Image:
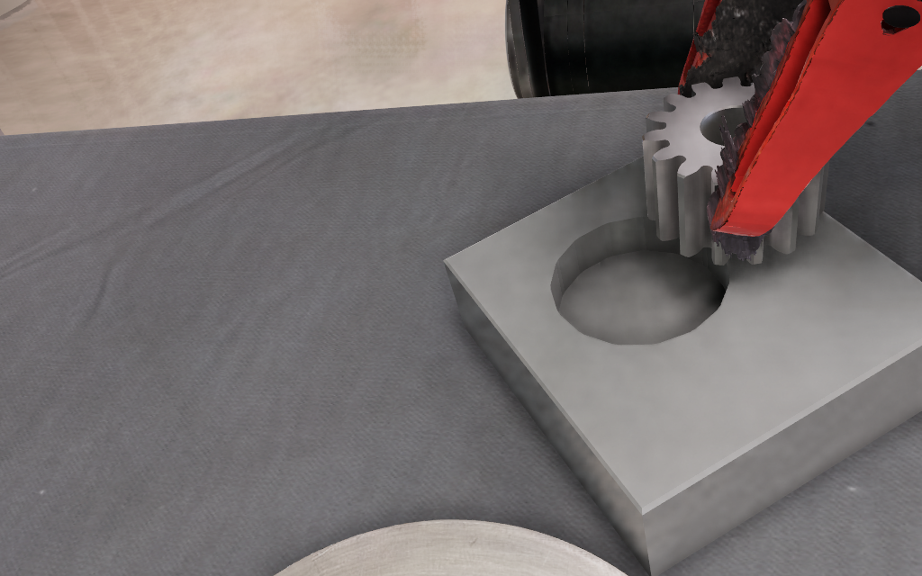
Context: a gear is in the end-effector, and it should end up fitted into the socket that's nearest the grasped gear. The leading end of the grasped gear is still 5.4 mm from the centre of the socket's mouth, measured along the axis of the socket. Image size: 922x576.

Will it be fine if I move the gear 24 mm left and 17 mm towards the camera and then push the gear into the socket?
Yes. It's already straight, so go ahead.
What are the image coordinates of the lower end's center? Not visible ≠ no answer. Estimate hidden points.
[733, 207]
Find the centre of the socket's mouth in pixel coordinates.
[637, 277]
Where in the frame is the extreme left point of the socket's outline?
[550, 282]
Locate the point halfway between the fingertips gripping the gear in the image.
[718, 176]
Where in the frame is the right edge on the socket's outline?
[729, 271]
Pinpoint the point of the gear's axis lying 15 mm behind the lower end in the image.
[734, 160]
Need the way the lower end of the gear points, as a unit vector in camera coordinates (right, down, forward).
[0.19, 0.69, 0.70]
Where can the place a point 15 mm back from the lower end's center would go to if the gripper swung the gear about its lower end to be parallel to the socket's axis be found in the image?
[733, 161]
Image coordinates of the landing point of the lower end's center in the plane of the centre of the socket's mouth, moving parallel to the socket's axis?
[733, 222]
